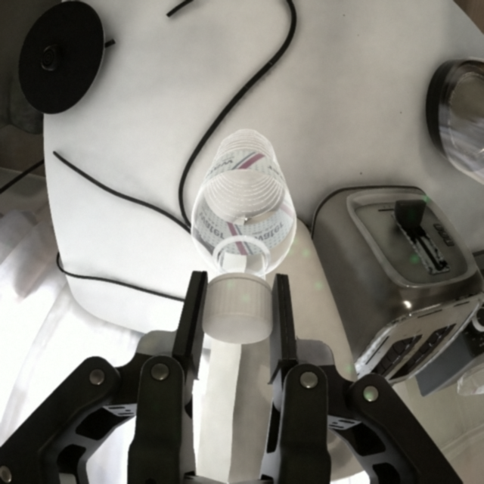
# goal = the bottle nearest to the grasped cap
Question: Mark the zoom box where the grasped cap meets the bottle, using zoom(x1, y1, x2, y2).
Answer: zoom(190, 250, 290, 350)
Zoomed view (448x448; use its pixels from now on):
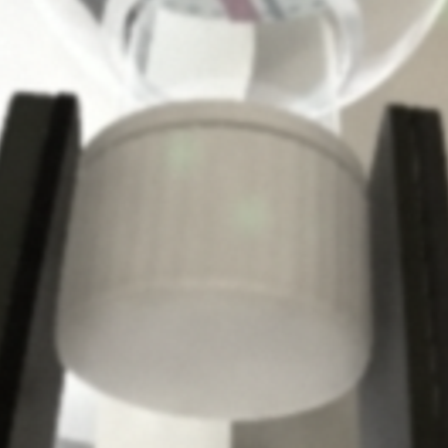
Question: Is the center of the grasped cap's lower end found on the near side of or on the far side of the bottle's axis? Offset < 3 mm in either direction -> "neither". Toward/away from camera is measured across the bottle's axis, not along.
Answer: neither
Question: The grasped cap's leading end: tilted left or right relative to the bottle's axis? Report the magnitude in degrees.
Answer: 0 degrees
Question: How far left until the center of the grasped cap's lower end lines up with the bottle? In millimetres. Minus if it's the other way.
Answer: -0.4
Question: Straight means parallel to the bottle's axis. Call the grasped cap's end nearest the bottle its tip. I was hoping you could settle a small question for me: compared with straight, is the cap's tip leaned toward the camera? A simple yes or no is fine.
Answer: Yes
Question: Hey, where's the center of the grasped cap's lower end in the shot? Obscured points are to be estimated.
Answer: x=220, y=192
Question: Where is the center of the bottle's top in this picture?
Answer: x=225, y=159
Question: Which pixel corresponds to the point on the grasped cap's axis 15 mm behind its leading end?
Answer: x=212, y=333
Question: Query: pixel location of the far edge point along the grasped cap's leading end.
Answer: x=216, y=266
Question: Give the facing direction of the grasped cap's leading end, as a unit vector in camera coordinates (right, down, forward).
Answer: [0.03, -0.68, 0.73]
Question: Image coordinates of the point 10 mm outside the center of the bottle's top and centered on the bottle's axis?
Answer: x=221, y=241
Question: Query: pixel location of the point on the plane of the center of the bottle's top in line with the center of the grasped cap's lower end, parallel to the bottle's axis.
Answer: x=221, y=155
